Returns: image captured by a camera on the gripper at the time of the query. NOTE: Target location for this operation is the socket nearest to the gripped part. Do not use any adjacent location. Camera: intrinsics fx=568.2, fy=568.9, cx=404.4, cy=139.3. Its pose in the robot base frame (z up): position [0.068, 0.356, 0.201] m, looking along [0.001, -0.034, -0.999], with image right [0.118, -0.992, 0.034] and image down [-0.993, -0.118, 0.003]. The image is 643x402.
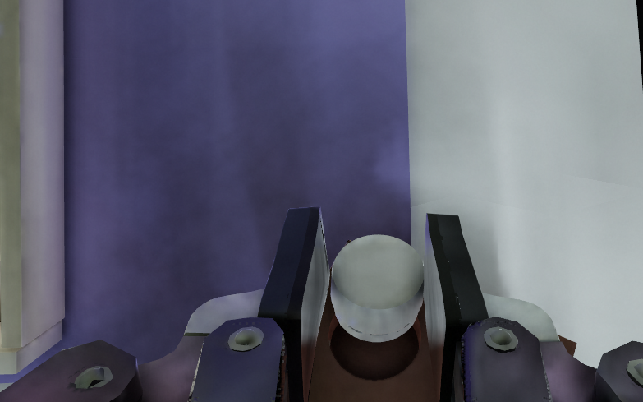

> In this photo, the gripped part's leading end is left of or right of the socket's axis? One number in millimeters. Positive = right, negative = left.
0.0
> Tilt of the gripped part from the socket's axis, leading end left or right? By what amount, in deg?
Left, 0.4°
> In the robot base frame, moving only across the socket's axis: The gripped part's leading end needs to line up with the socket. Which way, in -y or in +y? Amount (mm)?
-y, 0.2 mm
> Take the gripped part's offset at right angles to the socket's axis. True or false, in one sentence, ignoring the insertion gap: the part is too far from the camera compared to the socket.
True, it is too far from the camera.
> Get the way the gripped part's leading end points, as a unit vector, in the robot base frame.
[-0.77, -0.05, -0.64]
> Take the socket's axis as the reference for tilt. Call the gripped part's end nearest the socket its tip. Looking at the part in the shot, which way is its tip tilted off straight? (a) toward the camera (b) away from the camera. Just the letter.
a
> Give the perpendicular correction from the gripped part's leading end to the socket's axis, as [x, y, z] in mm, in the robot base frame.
[-2.7, -0.2, 2.5]
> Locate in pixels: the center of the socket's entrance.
x=375, y=332
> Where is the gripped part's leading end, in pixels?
x=376, y=303
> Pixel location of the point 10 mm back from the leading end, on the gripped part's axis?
x=378, y=278
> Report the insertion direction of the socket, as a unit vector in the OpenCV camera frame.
[-0.06, 0.67, 0.74]
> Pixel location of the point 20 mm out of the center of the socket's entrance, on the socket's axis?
x=377, y=294
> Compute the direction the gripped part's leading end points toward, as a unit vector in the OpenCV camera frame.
[-0.07, 0.77, 0.64]
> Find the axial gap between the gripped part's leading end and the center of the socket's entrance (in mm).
8.2 mm
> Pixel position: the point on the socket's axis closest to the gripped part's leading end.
x=375, y=318
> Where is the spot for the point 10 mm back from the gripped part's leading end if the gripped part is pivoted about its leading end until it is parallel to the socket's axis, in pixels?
x=377, y=283
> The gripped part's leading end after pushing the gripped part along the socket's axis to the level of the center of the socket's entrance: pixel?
x=376, y=318
